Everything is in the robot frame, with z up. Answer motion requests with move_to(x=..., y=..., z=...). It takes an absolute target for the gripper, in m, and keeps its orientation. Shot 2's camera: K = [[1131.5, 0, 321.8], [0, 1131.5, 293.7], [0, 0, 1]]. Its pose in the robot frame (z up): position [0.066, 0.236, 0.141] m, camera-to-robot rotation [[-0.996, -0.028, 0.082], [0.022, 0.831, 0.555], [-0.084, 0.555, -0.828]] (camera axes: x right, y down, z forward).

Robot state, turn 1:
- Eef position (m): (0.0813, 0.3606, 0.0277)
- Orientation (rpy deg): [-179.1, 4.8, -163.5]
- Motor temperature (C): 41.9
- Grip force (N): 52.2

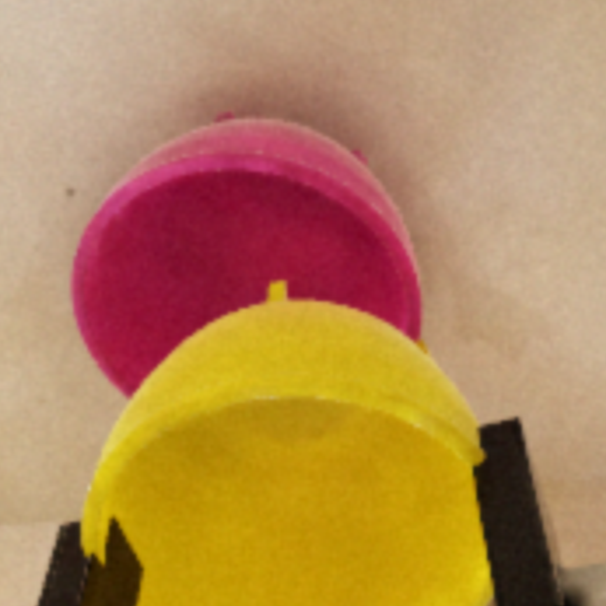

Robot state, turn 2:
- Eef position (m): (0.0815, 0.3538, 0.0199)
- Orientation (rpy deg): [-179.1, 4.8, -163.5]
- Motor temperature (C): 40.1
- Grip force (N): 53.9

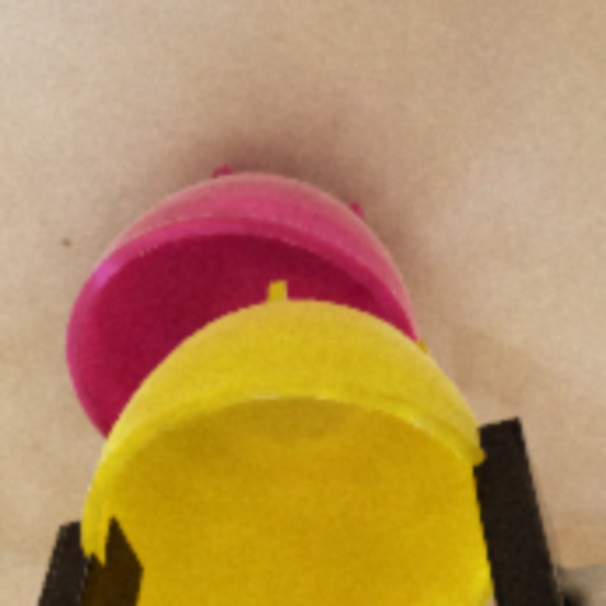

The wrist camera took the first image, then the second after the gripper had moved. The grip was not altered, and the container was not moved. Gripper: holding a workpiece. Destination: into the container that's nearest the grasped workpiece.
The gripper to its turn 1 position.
move_to(x=0.0813, y=0.3606, z=0.0277)

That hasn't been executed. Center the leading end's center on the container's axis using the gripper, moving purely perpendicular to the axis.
move_to(x=0.0914, y=0.3526, z=0.0199)

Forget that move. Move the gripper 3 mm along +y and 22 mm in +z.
move_to(x=0.0815, y=0.3568, z=0.0419)
